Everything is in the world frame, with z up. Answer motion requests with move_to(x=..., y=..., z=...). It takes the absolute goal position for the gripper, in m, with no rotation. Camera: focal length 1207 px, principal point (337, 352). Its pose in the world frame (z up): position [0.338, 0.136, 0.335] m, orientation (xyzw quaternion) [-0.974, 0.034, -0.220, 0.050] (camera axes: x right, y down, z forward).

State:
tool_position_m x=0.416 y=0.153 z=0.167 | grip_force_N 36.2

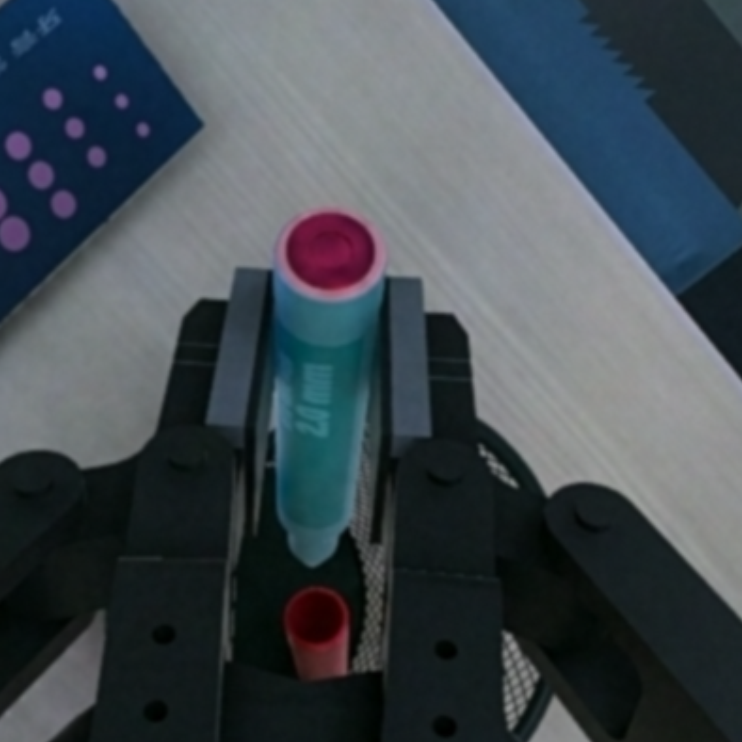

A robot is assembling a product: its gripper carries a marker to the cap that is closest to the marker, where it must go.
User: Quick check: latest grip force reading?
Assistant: 36.2 N
